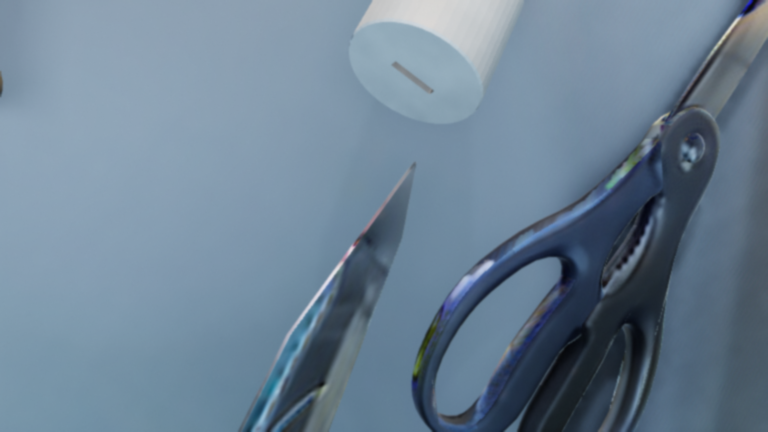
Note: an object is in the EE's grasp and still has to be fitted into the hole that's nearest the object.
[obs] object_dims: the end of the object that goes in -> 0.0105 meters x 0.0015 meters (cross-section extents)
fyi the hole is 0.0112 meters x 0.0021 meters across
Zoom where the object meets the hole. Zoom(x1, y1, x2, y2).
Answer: zoom(250, 0, 610, 360)
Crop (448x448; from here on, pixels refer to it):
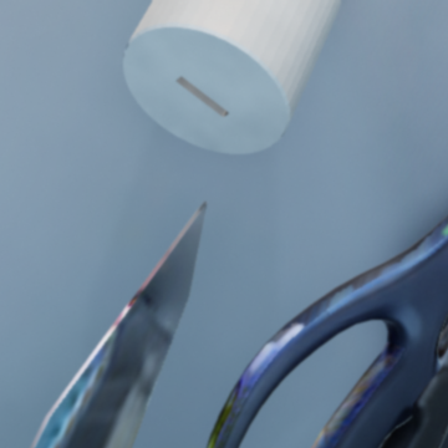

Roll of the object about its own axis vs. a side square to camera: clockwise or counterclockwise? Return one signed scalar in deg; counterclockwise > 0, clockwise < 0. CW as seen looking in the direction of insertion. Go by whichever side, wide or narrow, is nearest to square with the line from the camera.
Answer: -34

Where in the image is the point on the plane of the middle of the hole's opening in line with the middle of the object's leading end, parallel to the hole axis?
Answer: (237, 133)

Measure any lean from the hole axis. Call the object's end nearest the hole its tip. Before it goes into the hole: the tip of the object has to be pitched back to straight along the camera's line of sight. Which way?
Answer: Away from the lens

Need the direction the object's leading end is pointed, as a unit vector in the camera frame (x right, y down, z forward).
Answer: [0.40, -0.87, 0.28]

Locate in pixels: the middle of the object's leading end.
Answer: (205, 201)

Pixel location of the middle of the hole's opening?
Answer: (202, 97)

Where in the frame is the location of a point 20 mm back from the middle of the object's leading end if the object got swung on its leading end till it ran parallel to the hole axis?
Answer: (160, 296)

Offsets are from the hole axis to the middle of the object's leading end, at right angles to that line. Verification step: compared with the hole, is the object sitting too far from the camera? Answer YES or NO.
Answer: YES

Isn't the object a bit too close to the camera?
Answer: No

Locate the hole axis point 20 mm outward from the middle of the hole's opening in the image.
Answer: (157, 185)

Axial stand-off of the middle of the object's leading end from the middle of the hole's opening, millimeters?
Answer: 16.1 mm

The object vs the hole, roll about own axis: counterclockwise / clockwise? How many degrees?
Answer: 13° clockwise

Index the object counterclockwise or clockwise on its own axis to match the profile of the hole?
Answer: Counterclockwise

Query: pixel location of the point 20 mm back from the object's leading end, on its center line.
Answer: (161, 300)

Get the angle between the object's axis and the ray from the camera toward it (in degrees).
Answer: 67

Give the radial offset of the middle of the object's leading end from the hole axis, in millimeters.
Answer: 10.1
